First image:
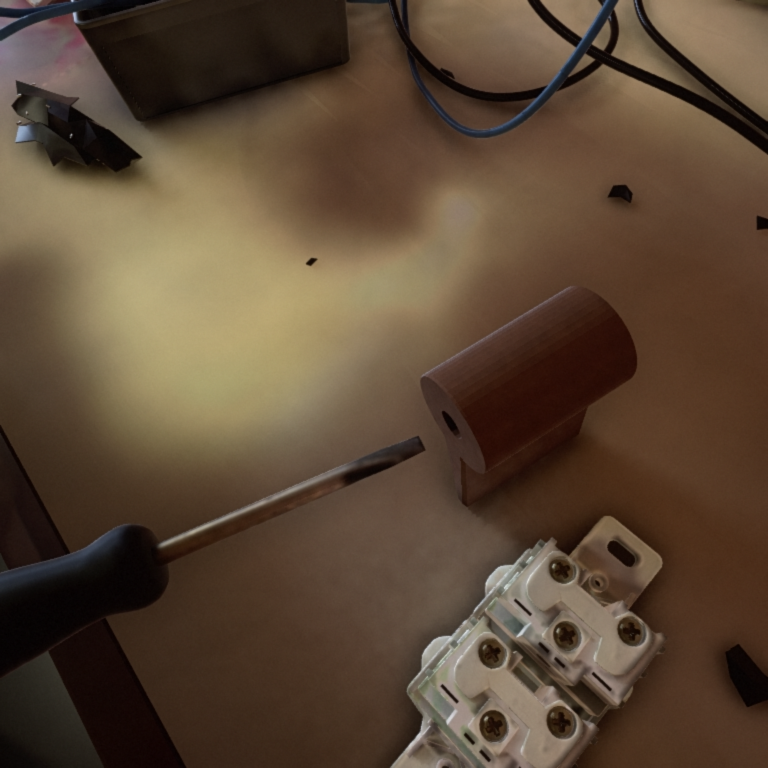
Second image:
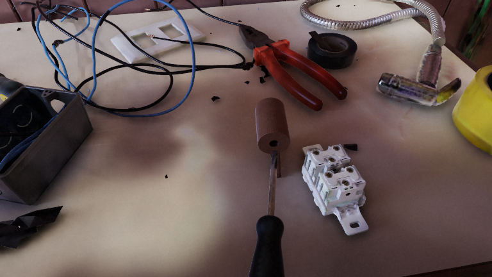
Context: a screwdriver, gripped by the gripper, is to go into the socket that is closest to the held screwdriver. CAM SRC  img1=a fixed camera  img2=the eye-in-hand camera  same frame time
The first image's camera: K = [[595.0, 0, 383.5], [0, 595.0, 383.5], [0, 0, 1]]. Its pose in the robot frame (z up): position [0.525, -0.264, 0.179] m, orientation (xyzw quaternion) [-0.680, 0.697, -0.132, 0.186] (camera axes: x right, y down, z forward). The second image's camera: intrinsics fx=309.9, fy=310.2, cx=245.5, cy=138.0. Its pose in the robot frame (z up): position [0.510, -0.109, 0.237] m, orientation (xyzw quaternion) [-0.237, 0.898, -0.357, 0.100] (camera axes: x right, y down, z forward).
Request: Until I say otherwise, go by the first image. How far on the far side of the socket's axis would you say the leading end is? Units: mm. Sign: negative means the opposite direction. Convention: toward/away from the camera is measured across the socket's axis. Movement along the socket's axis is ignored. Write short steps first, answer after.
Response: The first image: leading end at (422, 442), socket at (451, 424)
The second image: leading end at (275, 150), socket at (274, 143)
Let g be the gap along the axis, d the offset away from the first image's camera, and s the offset downward in the first image
s ≈ -0.1 mm
In the first image it looks 7.9 mm out along the axis: 0.97 g + 0.23 d = 7.9
In the second image it looks 0.1 mm across the axis (right is positive): -0.43 d + 0.9 s = 0.1
Solving: g = 8.2 mm, d = -0.4 mm
So: -0.4

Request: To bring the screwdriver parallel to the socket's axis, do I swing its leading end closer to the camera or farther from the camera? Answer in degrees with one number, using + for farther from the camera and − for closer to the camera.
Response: 0

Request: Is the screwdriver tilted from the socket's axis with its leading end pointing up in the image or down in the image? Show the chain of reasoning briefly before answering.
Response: Leading end at (422, 442)
50 mm back along its center line: (215, 531)
If it were straight, that would be at (229, 563)
The difference has a component of 34.8 px up in the image
At about 4.61 px/mm, that's 34.8 / 4.61 = 7.5 mm
Its tail end leans asin(7.5 / 50) = 9° that way, so its leading end points down in the image
So: Down
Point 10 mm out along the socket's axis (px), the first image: (415, 447)
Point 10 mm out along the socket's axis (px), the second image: (275, 152)
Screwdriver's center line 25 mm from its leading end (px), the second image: (273, 175)
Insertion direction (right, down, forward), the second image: [-0.03, -0.72, 0.69]
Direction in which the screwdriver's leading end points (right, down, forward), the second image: [0.11, -0.69, 0.71]
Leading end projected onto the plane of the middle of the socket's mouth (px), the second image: (274, 143)
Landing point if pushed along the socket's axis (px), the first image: (451, 424)

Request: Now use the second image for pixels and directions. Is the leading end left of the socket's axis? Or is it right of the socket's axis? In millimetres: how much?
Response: 0.1 mm right
